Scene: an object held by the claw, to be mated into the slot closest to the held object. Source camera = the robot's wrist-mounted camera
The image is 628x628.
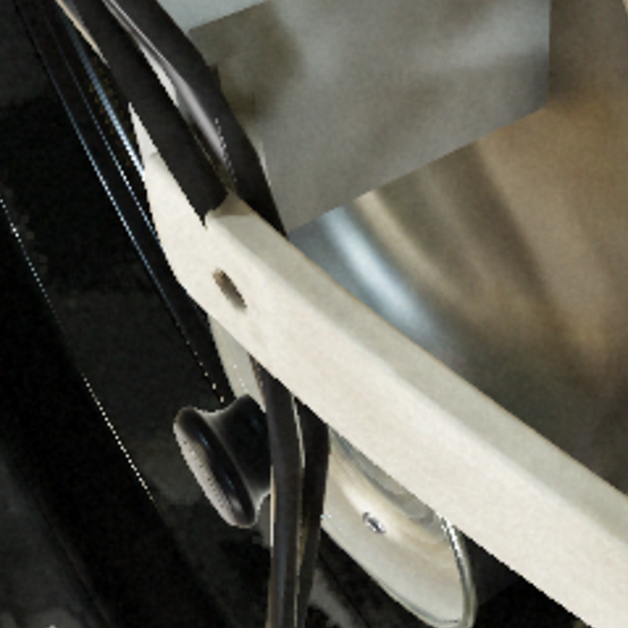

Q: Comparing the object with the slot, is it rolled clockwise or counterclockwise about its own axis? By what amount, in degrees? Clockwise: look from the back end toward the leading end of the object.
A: counterclockwise, 1°

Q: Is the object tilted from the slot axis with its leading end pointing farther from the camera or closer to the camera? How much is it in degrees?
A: closer, 7°

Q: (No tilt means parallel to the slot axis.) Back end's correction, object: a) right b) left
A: b

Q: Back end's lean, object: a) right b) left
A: a
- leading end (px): (164, 203)
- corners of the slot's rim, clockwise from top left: (198, 69), (246, 50), (272, 199), (229, 219)
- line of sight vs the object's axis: 47°
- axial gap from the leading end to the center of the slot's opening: 1.2 mm
